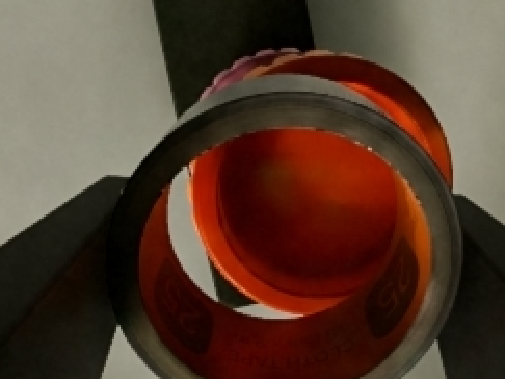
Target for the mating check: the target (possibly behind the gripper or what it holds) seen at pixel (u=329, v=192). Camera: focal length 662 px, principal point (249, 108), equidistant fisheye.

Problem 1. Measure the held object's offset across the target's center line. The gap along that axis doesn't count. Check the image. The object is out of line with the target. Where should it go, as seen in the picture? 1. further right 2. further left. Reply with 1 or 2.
1
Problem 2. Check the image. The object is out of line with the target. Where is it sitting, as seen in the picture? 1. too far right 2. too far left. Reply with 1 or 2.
2
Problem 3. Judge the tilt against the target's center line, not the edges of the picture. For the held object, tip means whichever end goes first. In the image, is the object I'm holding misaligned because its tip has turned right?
Yes
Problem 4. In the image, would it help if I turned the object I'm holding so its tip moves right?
No
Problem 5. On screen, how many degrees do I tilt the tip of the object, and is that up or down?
2°, down
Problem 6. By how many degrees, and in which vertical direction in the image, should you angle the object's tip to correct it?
2° down
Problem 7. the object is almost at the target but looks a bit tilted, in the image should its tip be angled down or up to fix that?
its tip should be angled down.
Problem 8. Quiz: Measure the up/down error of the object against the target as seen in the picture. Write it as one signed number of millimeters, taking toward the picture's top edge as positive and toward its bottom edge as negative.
-0.7 mm
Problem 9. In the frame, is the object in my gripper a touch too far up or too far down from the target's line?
down
